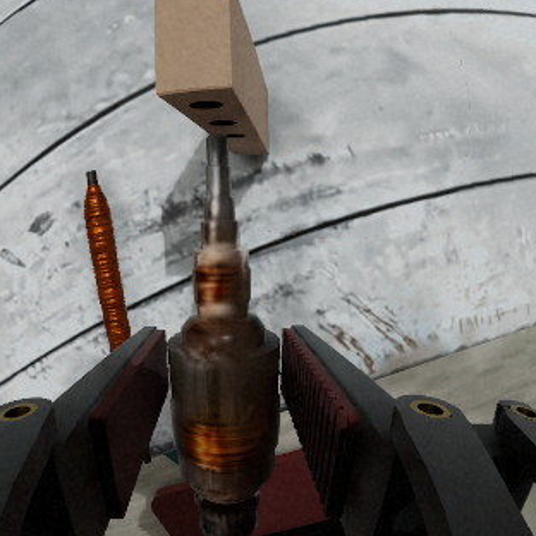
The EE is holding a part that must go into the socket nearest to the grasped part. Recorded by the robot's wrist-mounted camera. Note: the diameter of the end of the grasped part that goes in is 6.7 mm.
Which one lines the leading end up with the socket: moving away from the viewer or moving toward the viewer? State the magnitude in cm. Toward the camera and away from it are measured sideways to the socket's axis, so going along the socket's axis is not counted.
Hard to tell from this view: probably between 0.4 cm toward and 0.6 cm away. I'd look again from closer, or from another side.

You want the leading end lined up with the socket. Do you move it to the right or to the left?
Right

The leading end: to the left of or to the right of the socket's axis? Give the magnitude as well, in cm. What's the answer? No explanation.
0.2 cm left

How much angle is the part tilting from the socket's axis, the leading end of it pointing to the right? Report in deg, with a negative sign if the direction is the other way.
-0.4
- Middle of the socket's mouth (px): (222, 123)
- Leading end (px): (216, 136)
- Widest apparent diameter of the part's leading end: 22 px
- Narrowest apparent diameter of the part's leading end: 4 px
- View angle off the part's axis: 78.1°
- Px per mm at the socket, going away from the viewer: 0.8
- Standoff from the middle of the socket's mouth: 0.5 cm
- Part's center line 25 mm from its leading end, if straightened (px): (219, 223)
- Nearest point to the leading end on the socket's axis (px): (223, 138)
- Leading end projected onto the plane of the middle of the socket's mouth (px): (216, 119)
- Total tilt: 0.7°
